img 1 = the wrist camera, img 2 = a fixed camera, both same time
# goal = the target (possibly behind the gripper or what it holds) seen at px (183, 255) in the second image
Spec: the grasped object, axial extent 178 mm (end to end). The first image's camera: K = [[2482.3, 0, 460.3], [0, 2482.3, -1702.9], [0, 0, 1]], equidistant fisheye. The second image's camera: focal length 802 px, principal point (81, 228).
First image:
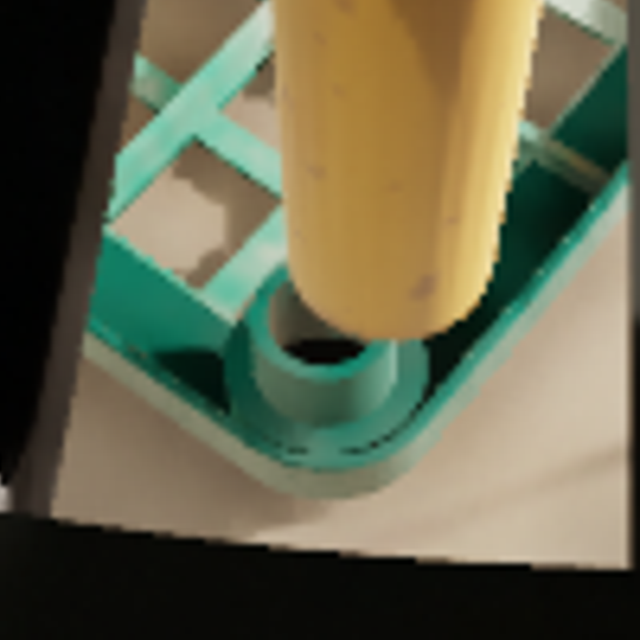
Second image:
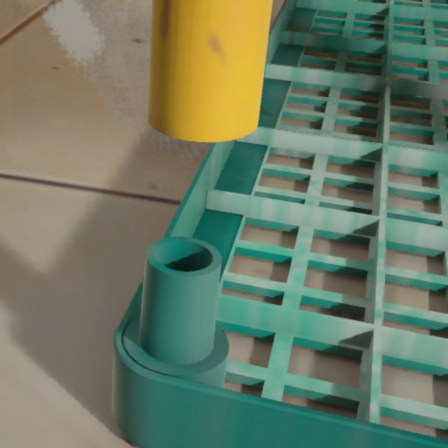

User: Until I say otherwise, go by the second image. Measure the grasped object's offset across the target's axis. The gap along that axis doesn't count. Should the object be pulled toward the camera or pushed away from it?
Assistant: pushed

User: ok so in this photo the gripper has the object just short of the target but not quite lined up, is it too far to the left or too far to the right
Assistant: too far to the right

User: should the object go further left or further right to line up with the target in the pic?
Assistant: further left
